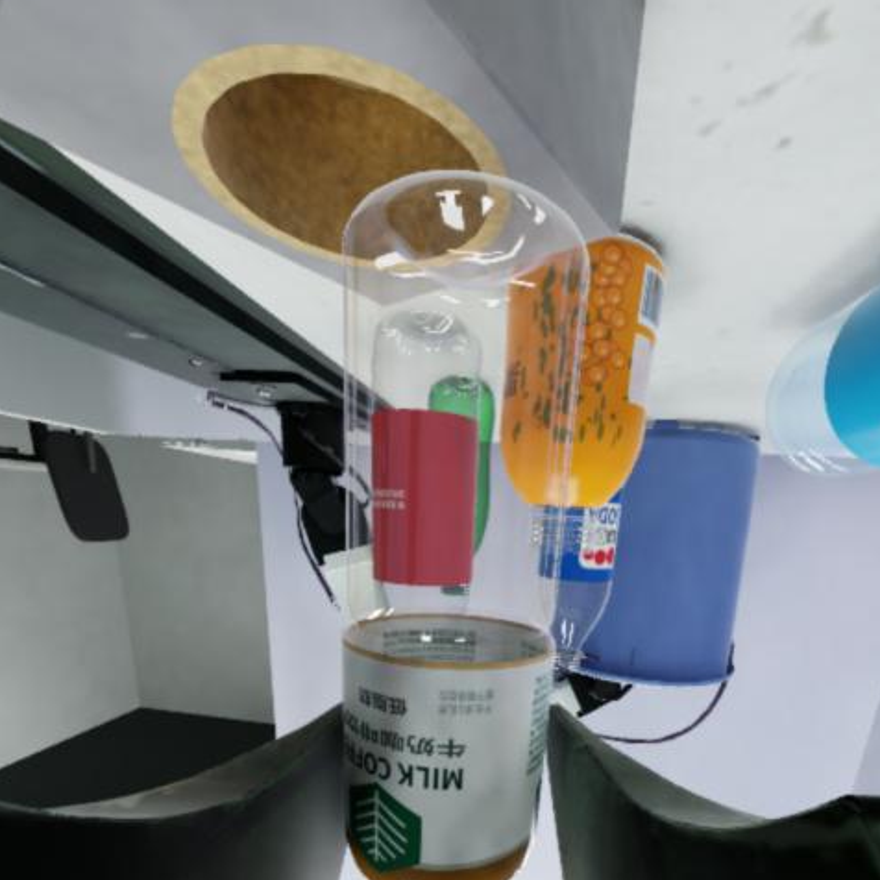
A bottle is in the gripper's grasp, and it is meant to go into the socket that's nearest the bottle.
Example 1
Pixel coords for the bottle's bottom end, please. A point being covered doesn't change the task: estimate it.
[469, 238]
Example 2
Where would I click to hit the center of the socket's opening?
[356, 192]
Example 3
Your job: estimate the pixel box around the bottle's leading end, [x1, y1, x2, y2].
[359, 159, 576, 290]
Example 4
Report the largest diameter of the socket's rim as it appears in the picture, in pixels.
299 px
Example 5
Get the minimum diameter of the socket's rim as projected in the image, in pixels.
169 px
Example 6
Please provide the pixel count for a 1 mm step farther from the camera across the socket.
3.1
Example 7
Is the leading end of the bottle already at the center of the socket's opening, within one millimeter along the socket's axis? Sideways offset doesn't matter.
no
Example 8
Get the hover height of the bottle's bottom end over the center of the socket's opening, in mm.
8 mm
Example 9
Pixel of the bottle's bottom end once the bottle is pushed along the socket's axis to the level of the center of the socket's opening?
[471, 191]
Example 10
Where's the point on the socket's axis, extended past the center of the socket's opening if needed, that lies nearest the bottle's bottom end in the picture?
[356, 238]
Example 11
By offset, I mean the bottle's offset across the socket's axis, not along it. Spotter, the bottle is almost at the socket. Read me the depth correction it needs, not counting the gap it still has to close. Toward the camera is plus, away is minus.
-6 mm
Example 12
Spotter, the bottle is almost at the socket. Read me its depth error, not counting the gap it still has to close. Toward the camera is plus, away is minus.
+6 mm
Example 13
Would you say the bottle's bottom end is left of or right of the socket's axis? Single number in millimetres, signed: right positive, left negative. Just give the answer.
23
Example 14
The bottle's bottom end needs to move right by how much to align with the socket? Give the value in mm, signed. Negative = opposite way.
-23
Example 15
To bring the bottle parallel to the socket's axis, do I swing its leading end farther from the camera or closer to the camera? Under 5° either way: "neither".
neither
